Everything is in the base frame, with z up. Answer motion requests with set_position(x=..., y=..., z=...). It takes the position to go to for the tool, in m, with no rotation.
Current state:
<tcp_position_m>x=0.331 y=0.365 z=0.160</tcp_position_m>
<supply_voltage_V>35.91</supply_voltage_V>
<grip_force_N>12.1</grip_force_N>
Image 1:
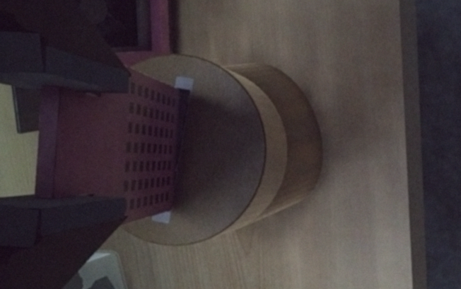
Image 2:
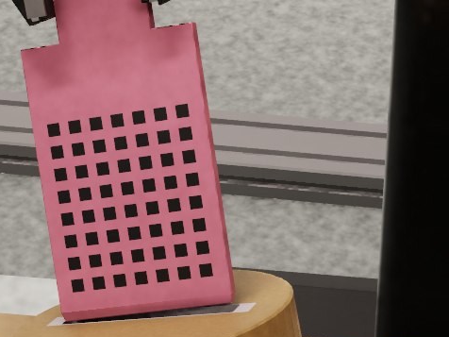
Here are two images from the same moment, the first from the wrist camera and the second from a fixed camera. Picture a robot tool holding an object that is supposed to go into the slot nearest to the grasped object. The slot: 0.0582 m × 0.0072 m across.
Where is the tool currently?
x=0.331 y=0.365 z=0.160
